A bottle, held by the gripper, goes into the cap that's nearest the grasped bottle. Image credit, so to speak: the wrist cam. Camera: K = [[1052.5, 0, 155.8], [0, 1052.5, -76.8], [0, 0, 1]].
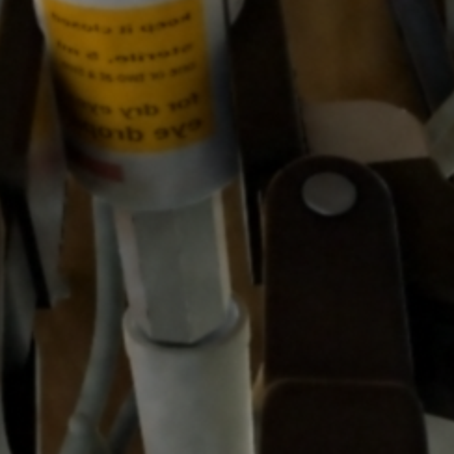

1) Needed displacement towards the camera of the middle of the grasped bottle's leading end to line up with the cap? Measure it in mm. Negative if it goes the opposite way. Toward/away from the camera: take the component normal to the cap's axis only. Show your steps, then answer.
Leading end at (180, 302), cap at (185, 315)
Gap along the axis ≈ 7.4 mm
Pushed straight in, it lands at (185, 346)
Its miss has a component of 31.2 px nearer to the camera
Scale that way ≈ 4.01 px/mm
Offset = 31.2 / 4.01 = 7.8 mm
So: -7.8

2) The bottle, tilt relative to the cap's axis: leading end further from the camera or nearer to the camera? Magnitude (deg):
15° further

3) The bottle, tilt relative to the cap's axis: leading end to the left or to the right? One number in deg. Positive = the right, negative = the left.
1

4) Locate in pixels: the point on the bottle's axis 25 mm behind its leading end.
(163, 171)

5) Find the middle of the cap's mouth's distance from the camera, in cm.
17.4 cm

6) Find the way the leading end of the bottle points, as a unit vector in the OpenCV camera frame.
[0.10, 0.87, 0.47]

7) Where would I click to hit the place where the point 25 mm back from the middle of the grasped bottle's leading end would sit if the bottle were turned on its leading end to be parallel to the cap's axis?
(164, 144)
